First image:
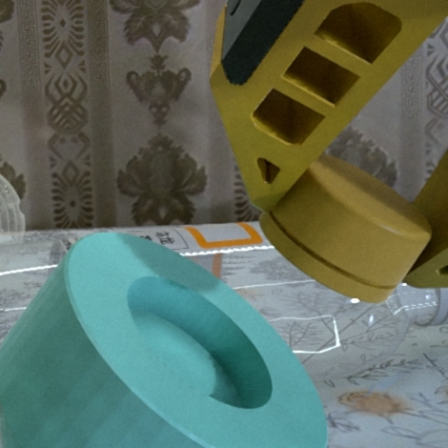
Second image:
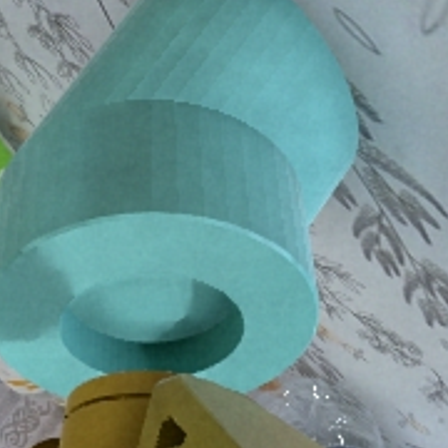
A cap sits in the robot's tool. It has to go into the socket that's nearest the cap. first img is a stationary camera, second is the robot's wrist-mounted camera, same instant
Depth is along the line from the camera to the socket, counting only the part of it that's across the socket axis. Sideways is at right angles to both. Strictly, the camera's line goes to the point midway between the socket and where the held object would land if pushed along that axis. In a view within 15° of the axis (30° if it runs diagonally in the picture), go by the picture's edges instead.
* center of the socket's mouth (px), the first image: (200, 338)
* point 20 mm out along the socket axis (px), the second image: (153, 423)
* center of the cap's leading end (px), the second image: (159, 413)
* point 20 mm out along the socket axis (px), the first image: (260, 268)
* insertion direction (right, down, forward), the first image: [-0.54, 0.75, 0.38]
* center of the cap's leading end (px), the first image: (322, 255)
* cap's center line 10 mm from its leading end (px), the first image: (349, 216)
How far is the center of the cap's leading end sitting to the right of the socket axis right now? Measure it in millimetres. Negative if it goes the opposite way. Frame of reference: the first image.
7
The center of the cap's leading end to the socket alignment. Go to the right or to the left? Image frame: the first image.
left
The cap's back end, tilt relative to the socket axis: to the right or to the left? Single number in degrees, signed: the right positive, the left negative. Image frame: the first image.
-7
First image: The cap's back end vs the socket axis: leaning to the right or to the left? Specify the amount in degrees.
7 deg left
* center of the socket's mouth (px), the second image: (152, 332)
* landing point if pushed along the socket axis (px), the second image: (156, 284)
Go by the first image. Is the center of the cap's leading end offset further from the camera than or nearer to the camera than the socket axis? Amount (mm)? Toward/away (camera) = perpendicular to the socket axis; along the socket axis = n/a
13 mm further
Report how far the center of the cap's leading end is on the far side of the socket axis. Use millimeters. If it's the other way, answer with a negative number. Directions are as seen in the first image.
13
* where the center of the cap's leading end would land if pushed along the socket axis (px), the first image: (245, 343)
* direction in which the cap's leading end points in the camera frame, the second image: [0.07, -0.90, 0.43]
